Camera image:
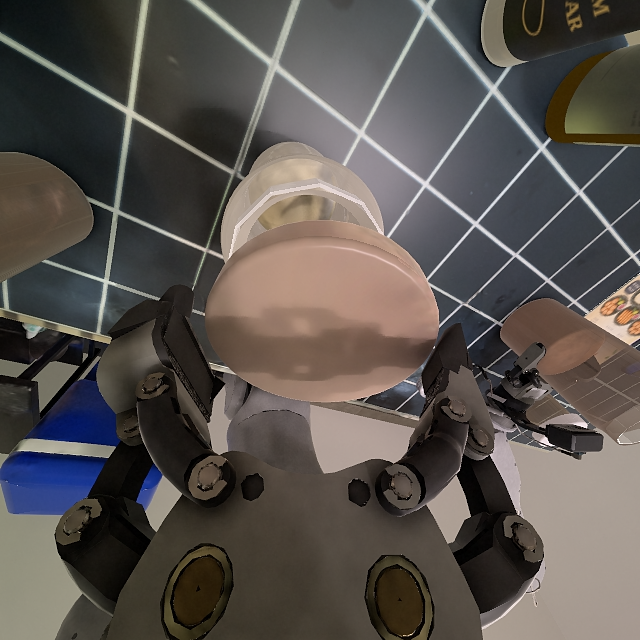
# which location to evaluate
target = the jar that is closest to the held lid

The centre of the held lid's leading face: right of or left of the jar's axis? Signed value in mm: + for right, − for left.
0
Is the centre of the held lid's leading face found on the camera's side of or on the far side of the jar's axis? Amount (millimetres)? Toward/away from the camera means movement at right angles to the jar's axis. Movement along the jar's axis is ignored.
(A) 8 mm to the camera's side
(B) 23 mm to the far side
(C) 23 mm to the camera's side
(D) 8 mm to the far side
B
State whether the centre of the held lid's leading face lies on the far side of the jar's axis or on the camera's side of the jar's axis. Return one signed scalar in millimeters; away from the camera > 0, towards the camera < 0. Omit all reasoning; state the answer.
+23
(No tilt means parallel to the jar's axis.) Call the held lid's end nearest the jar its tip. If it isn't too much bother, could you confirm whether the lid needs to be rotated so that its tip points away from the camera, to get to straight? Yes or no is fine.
Yes
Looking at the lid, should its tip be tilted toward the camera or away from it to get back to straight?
away
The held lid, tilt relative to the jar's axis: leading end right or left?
Right
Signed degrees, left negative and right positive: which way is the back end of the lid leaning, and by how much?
-10°
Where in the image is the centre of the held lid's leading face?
[321, 321]
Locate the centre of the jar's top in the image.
[310, 272]
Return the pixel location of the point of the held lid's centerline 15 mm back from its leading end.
[320, 342]
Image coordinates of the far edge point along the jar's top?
[323, 331]
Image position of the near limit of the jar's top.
[290, 185]
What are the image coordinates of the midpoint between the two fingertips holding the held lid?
[321, 313]
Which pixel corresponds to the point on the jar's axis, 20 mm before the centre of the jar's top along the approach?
[314, 293]
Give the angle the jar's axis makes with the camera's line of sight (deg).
27 degrees
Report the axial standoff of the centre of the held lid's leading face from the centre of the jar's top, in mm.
10 mm
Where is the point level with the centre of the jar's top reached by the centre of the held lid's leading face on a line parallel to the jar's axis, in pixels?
[319, 309]
